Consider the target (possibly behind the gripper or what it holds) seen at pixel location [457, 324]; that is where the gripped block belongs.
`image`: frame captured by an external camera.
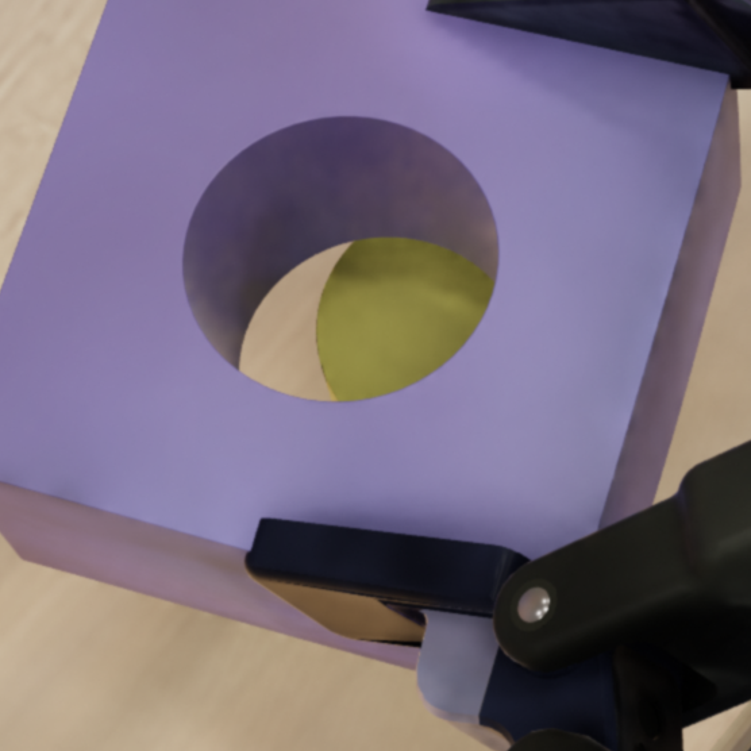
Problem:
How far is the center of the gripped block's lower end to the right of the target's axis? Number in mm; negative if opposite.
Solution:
-10.3
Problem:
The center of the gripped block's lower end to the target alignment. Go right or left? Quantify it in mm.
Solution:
Right, 10.3 mm
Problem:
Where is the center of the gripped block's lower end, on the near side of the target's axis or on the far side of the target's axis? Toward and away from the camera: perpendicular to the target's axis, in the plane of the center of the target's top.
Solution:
Near side
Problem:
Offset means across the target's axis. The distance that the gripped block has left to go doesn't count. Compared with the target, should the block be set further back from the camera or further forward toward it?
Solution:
Further back
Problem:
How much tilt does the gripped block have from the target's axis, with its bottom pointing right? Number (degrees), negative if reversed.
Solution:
+5.0
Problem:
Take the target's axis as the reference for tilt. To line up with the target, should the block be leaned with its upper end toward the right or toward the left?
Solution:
Its upper end should be leaned toward the right.
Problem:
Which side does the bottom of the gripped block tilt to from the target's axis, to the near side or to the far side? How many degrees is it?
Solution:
Near side, 2.4°
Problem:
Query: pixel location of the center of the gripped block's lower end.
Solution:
(382, 368)
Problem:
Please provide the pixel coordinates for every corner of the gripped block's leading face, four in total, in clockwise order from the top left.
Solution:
(194, 51), (750, 177), (590, 720), (11, 562)
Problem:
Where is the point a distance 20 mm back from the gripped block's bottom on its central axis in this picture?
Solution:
(361, 311)
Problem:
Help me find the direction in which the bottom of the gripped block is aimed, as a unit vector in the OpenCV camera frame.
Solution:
[0.14, 0.34, 0.93]
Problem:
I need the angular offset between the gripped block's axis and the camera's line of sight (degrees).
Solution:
22.1°
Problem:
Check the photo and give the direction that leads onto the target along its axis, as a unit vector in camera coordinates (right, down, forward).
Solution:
[0.06, 0.31, 0.95]
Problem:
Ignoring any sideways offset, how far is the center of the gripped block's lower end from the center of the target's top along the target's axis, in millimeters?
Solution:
16.4 mm
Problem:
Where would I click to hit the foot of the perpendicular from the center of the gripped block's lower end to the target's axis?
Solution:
(455, 282)
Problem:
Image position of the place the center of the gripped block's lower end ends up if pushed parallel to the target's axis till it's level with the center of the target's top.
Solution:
(386, 408)
